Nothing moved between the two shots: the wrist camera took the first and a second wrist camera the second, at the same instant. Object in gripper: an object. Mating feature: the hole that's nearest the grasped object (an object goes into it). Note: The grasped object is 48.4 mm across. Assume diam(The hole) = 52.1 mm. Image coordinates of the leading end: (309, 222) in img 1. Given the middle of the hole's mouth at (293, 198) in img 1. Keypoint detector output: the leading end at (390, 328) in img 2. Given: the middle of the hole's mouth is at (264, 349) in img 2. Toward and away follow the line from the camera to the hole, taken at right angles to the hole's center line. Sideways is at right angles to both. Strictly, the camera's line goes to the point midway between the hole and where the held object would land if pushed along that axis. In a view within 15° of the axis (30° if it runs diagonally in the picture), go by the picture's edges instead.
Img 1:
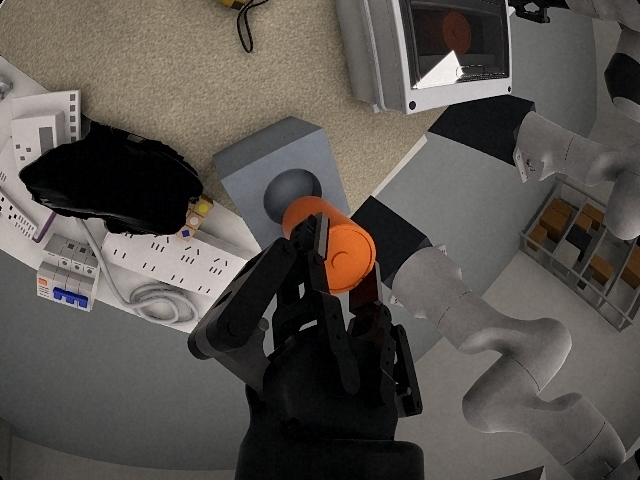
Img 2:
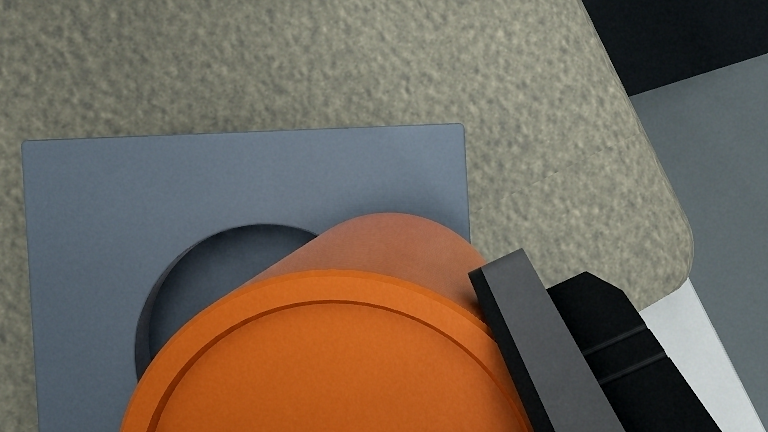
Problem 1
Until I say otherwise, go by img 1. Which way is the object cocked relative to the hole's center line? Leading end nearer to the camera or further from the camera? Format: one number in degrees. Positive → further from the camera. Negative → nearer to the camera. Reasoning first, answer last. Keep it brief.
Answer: If it were straight, the object would be seen about 37° from end-on
It's seen about 23° from end-on
Its tail end leans 37 - 23 = 14° nearer to the camera, so its leading end points further from the camera
Final answer: +14
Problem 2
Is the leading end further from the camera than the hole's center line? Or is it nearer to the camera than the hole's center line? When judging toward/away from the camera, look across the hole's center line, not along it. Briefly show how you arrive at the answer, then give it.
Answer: Leading end at (309, 222), hole at (293, 198)
Gap along the axis ≈ 6.1 mm
Pushed straight in, it lands at (306, 219)
Its miss has a component of 24.4 px further from the camera
Scale that way ≈ 0.95 px/mm
Offset = 24.4 / 0.95 = 25.7 mm
Final answer: further
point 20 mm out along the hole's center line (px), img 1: (302, 208)
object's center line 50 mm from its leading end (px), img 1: (326, 243)
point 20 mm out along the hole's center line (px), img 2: (265, 368)
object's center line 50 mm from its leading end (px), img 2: (365, 406)
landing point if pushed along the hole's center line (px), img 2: (385, 324)
